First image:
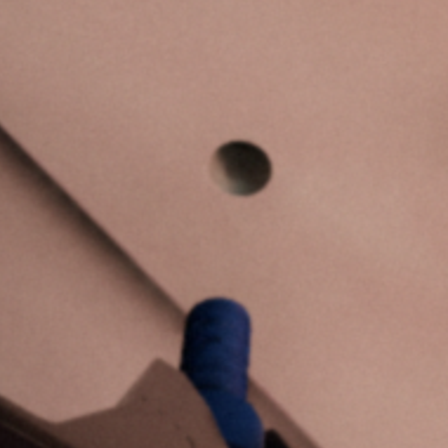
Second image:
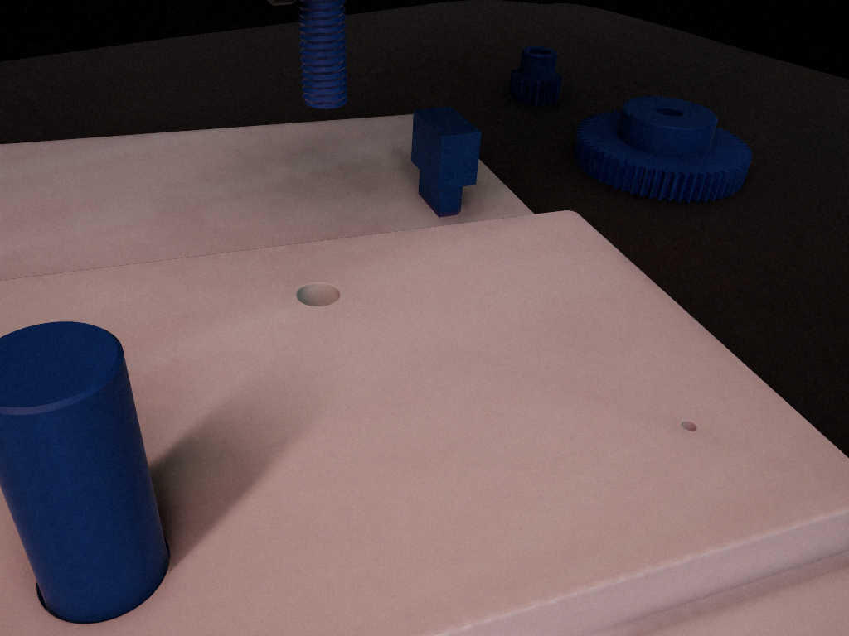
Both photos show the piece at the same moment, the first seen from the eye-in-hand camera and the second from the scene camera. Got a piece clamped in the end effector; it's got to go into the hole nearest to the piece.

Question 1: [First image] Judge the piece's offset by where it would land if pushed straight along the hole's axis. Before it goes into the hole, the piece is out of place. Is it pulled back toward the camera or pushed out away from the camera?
Pulled back
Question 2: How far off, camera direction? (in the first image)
2.5 mm too close to the camera.
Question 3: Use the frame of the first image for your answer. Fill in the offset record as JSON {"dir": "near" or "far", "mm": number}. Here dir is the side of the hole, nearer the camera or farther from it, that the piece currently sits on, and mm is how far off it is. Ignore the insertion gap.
{"dir": "near", "mm": 2.5}
